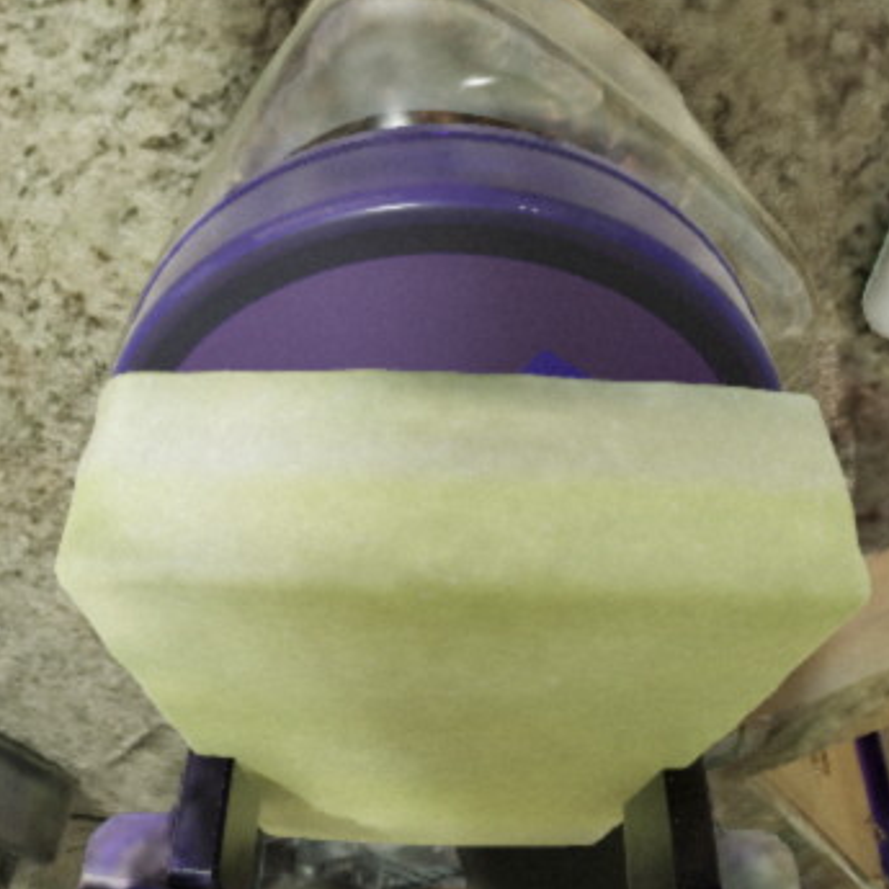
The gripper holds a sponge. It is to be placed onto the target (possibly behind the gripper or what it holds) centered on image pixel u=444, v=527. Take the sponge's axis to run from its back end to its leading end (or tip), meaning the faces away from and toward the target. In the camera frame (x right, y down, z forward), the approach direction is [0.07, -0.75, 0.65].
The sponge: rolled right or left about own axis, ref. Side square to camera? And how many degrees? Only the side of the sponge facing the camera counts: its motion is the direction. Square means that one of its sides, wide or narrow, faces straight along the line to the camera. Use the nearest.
Right, 2 degrees
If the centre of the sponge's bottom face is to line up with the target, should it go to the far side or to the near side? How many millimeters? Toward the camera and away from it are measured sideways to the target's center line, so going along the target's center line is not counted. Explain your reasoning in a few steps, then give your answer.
Leading end at [446, 635], target at [444, 527]
Gap along the axis ≈ 19.9 mm
Pushed straight on, it lands at [447, 534]
Its miss has a component of 6.1 px to the far side
Scale that way ≈ 4.15 px/mm
Offset = 6.1 / 4.15 = 1.5 mm
Answer: Near side, 1.5 mm
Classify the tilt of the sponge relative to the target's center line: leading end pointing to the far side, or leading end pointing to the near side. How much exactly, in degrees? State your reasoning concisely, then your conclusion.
If it were straight, the sponge would be seen about 55° from end-on
It's seen about 66° from end-on
Its back end leans 66 - 55 = 11° to the far side, so its leading end points to the near side
Answer: Near side, 11 degrees
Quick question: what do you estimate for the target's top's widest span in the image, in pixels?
688 px
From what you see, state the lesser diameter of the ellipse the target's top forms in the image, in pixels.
497 px
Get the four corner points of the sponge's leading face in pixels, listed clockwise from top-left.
[96, 365], [829, 387], [593, 748], [272, 738]
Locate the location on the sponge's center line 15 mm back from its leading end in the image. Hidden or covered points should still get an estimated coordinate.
[444, 733]
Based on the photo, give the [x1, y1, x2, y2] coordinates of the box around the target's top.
[100, 207, 788, 703]
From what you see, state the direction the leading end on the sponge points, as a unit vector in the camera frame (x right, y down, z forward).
[0.06, -0.86, 0.50]
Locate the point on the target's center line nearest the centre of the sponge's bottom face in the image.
[443, 629]
